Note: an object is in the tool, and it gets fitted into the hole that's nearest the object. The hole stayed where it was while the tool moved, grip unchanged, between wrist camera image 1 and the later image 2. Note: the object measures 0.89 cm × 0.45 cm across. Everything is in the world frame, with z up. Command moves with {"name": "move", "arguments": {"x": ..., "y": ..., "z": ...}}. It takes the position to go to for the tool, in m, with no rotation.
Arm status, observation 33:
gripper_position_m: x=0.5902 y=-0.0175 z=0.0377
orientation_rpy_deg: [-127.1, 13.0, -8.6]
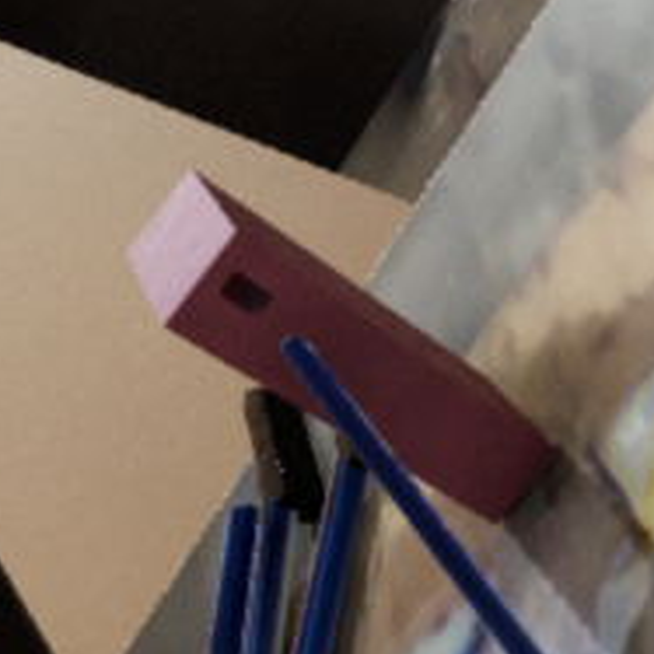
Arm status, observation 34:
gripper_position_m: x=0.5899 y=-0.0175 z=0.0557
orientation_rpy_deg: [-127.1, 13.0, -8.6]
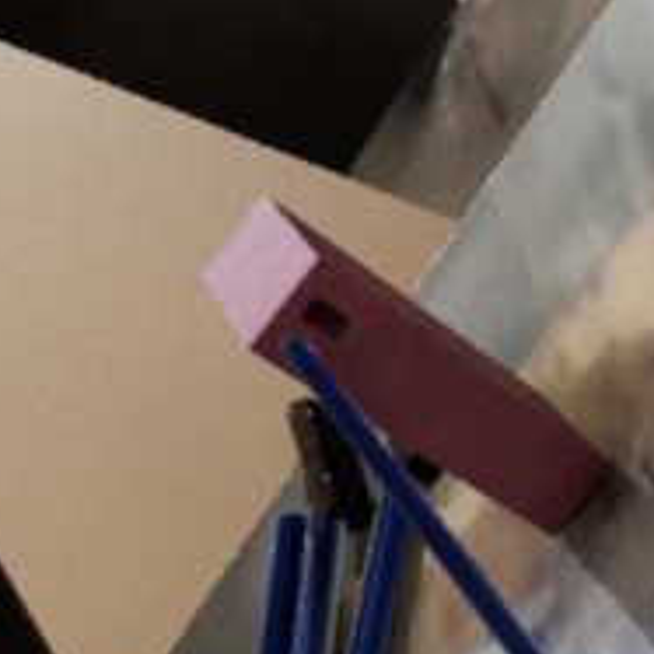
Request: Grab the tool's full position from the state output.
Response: x=0.5899 y=-0.0175 z=0.0557
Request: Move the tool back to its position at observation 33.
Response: {"name": "move", "arguments": {"x": 0.5902, "y": -0.0175, "z": 0.0377}}
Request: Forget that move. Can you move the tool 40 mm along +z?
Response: {"name": "move", "arguments": {"x": 0.5899, "y": -0.0175, "z": 0.0957}}
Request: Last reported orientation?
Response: [-127.1, 13.0, -8.6]
